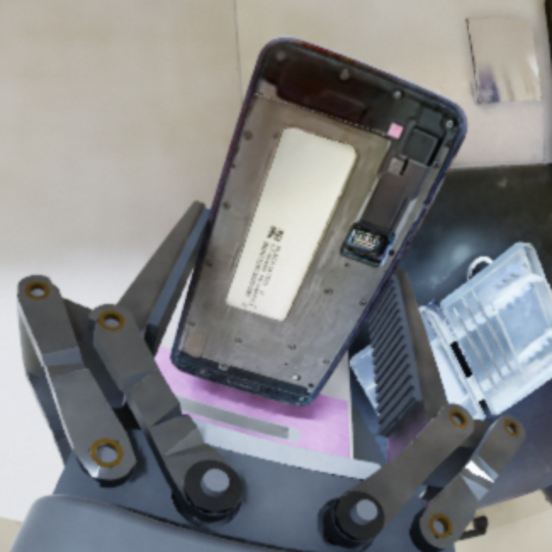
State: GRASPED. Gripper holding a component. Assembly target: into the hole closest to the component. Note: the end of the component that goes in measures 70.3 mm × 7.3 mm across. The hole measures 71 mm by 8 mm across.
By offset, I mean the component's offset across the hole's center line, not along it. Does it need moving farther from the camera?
No.
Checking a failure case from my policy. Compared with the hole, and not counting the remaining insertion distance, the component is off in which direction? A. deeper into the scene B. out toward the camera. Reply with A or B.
A
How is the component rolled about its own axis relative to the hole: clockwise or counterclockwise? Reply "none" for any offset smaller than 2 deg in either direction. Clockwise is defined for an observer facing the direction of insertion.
none
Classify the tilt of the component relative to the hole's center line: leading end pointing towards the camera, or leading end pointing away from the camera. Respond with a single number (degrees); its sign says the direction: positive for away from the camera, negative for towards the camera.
1
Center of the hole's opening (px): [222, 415]
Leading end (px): [239, 385]
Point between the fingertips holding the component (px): [296, 246]
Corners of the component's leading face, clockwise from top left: [178, 359], [301, 397], [301, 408], [174, 370]
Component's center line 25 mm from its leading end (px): [255, 351]
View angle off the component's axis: 41 deg
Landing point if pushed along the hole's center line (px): [225, 414]
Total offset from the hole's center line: 2.1 mm
